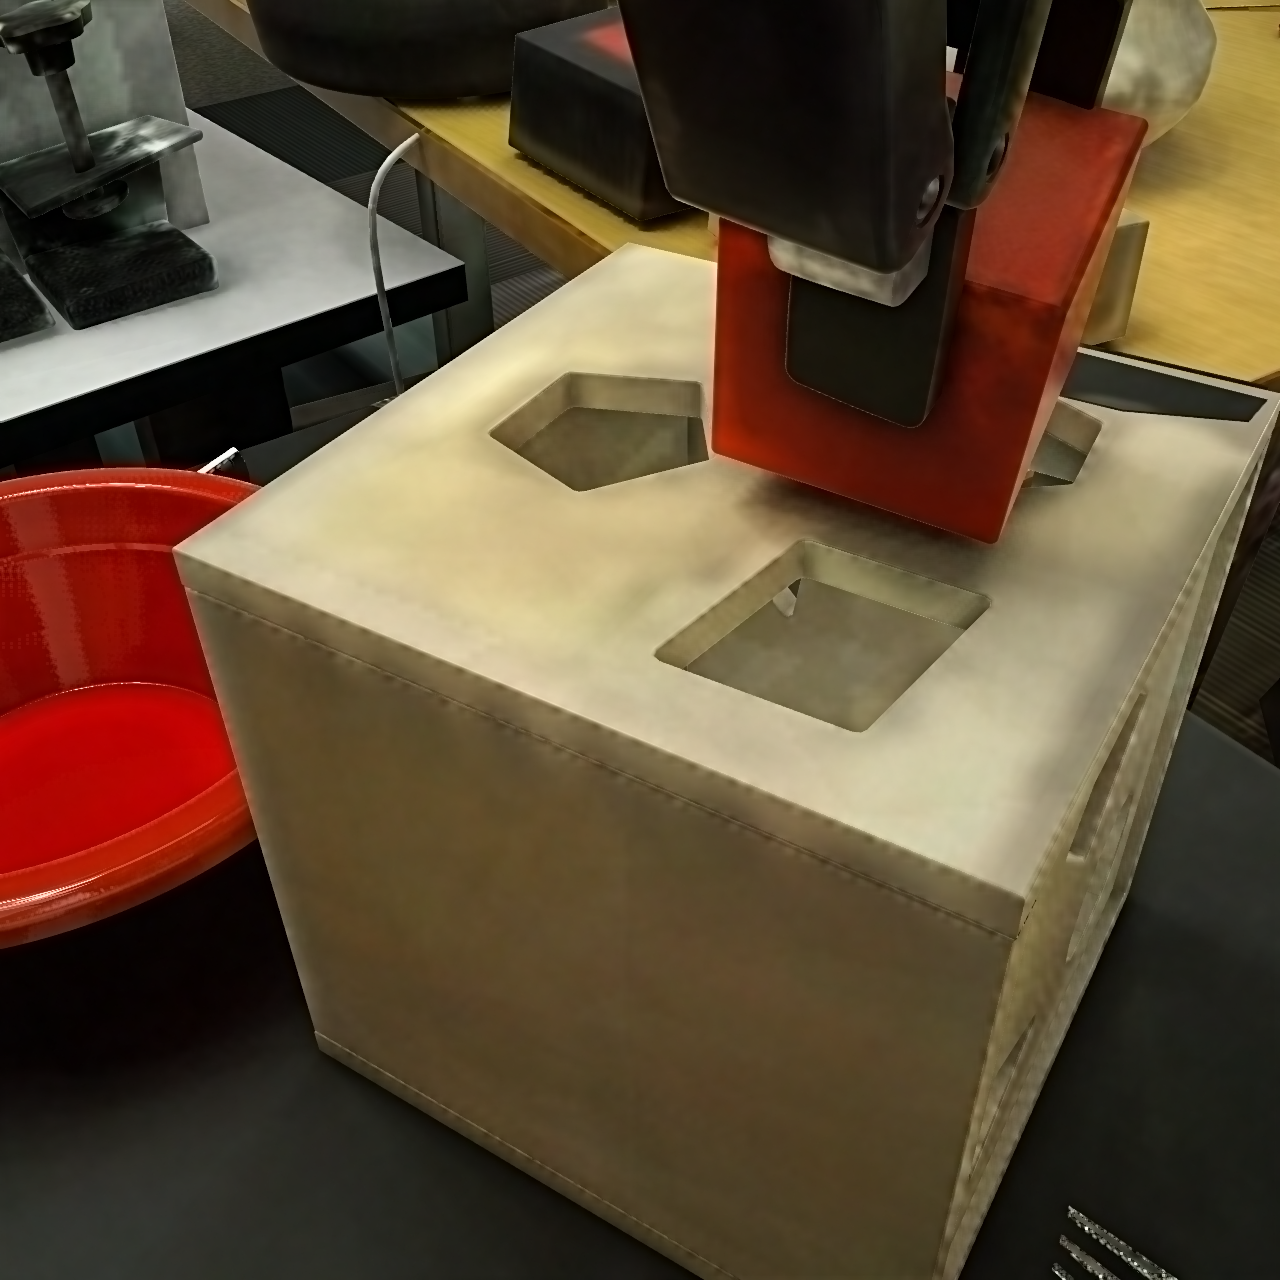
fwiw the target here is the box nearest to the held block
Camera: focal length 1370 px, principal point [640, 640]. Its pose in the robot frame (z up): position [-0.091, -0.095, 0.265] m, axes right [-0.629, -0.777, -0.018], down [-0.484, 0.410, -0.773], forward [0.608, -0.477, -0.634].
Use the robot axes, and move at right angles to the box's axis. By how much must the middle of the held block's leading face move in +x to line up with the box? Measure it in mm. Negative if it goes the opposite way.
+13.8

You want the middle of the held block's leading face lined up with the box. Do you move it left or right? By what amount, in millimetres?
Left, 21.2 mm

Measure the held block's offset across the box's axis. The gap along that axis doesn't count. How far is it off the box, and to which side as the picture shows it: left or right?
21.2 mm to the right

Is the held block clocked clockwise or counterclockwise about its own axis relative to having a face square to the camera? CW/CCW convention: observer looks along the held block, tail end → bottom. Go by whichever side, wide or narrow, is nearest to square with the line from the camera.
Clockwise

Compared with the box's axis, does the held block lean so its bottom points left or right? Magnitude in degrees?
Left, 2 deg

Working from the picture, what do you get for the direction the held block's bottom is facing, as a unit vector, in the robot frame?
[0.20, -0.16, -0.97]

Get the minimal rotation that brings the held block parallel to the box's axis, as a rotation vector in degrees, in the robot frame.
[10, 12, 0]

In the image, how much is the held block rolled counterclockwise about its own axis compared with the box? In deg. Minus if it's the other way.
+6

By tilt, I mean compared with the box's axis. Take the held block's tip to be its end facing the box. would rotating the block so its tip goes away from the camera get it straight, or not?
no

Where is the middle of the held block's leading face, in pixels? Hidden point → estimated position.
[896, 405]

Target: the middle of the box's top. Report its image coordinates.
[764, 464]

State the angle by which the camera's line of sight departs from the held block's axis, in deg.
46 deg

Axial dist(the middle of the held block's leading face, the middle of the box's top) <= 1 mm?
No

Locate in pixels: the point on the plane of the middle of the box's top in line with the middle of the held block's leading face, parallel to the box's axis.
[889, 464]
